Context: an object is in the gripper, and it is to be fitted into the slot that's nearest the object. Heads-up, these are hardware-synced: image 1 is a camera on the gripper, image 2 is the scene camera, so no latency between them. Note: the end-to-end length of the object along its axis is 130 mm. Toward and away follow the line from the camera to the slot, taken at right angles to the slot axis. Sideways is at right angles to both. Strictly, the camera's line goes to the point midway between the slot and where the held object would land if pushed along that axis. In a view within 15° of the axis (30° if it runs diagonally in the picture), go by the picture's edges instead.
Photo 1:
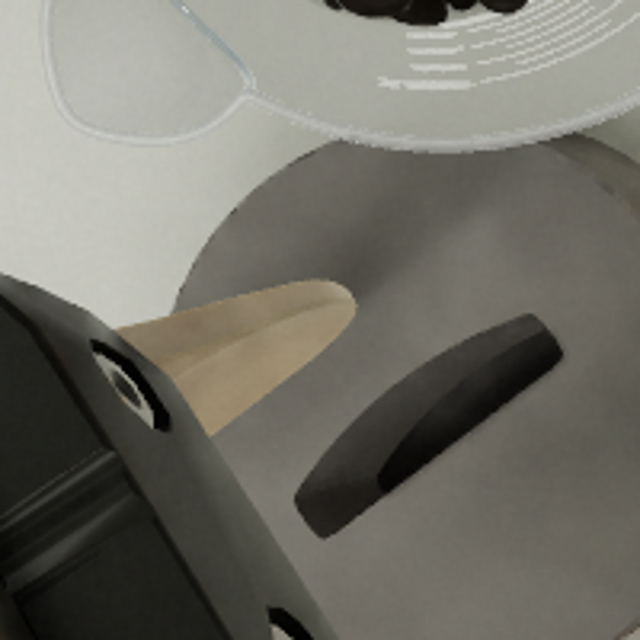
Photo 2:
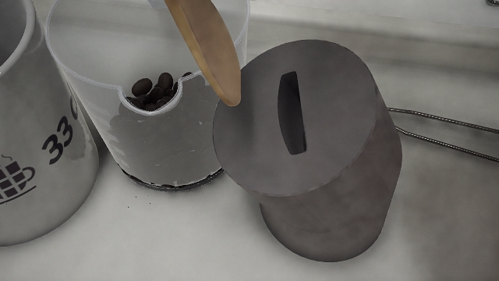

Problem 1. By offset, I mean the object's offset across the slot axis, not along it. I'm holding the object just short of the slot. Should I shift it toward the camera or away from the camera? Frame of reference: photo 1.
I should shift it toward the camera.
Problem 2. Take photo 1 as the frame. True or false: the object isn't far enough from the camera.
False
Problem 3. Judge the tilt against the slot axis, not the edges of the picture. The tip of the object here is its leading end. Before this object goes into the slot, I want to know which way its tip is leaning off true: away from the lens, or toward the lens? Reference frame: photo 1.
Away from the lens
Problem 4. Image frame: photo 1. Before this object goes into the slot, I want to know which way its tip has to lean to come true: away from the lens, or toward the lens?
Toward the lens
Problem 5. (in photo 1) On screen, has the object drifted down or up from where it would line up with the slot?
Up
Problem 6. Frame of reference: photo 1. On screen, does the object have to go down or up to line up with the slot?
Down
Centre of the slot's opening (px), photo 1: (416, 419)
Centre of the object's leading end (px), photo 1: (259, 386)
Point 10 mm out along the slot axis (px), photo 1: (387, 424)
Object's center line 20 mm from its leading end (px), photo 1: (197, 387)
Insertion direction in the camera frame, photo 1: [0.42, -0.08, 0.91]
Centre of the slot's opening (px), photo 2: (289, 112)
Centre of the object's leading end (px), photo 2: (238, 88)
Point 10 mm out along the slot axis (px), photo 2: (279, 99)
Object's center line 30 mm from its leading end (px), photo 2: (198, 25)
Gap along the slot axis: 0.0275 m
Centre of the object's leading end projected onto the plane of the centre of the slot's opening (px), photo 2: (270, 125)
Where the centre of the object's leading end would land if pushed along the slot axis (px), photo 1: (354, 376)
